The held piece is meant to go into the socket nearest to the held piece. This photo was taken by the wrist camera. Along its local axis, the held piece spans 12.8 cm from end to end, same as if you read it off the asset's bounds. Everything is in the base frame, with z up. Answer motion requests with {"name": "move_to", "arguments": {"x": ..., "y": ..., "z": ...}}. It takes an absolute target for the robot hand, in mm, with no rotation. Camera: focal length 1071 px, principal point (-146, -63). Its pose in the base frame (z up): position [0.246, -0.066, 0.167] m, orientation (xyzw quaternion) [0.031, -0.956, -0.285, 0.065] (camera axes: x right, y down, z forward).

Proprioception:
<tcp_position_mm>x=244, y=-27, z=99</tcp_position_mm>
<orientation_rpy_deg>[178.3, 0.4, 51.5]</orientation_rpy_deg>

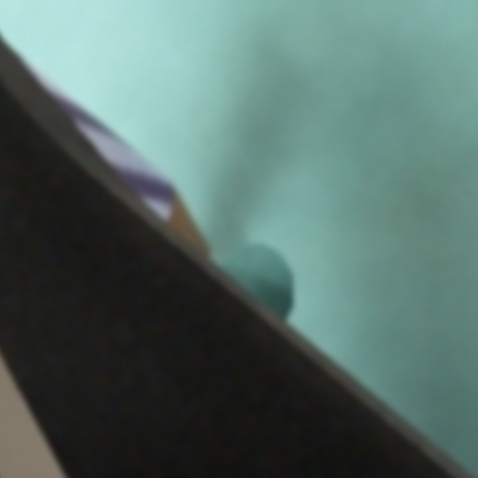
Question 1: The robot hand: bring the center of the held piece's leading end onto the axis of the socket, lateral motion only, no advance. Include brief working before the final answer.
Now at x=244, y=-27, z=99
Move by x=-1, y=-1, z=4
x: 244 - 1 = 243
y: -27 - 1 = -28
z: 99 + 4 = 103
So: {"name": "move_to", "arguments": {"x": 243, "y": -28, "z": 103}}
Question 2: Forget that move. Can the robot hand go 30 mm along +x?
{"name": "move_to", "arguments": {"x": 274, "y": -27, "z": 99}}
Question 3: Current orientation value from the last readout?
[178.3, 0.4, 51.5]
